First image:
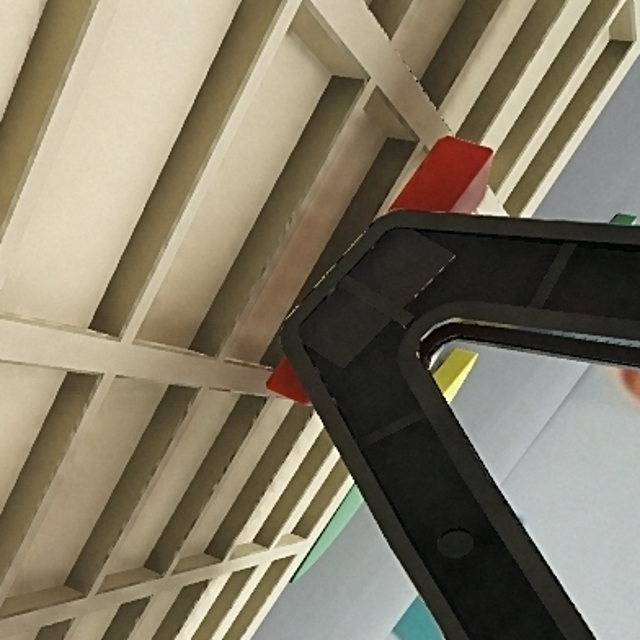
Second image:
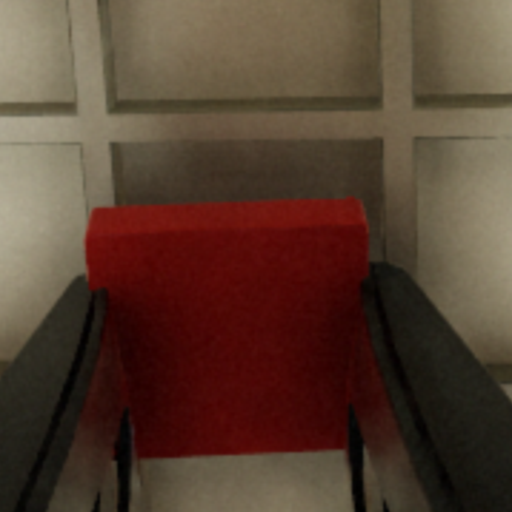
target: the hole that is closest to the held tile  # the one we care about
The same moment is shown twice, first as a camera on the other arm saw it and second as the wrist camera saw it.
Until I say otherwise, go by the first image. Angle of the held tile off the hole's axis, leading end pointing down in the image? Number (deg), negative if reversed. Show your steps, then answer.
Leading end at x=353, y=281
10 mm back along its center line: x=445, y=315
If it were straight, that would be at x=451, y=304
The difference has a component of 12.8 px down in the image
At about 11.66 px/mm, that's 12.8 / 11.66 = 1.1 mm
Its back end leans asin(1.1 / 10) = 6° that way, so its leading end points up in the image
So: -6
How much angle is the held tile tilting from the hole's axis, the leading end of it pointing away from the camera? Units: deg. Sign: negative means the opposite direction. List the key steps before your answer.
If it were straight, the held tile would be seen about 77° from end-on
It's seen about 84° from end-on
Its back end leans 84 - 77 = 7° away from the camera, so its leading end points toward the camera
So: -7
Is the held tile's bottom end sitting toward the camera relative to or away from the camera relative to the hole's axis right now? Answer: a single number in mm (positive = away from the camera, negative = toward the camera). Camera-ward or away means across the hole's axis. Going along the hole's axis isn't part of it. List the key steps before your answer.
The first image: leading end at x=353, y=281, hole at x=323, y=249
The second image: leading end at x=230, y=314, hole at x=251, y=264
Let g be the gap along the axis, d the offset away from the first image's camera, and s the offset downward in the first image
s ≈ 2.3 mm
In the first image it looks 4.6 mm out along the axis: 0.97 g + 0.25 d = 4.6
In the second image it looks -1.2 mm across the axis (right is positive): 0.96 d + 0.27 s = -1.2
Solving: g = 5.2 mm, d = -1.9 mm
So: -1.9
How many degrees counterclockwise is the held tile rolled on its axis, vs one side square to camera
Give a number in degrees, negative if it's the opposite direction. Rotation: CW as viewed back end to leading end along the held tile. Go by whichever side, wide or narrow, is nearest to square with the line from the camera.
-4
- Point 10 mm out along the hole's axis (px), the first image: x=416, y=270
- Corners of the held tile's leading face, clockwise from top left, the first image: x=443, y=131, x=442, y=179, x=287, y=392, x=261, y=387
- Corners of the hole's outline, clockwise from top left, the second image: x=111, y=143, x=381, y=139, x=387, y=382, x=131, y=380
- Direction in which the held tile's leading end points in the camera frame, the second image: [-0.04, -0.32, 0.95]
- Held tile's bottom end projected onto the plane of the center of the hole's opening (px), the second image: x=235, y=286
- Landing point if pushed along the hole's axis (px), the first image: x=306, y=270
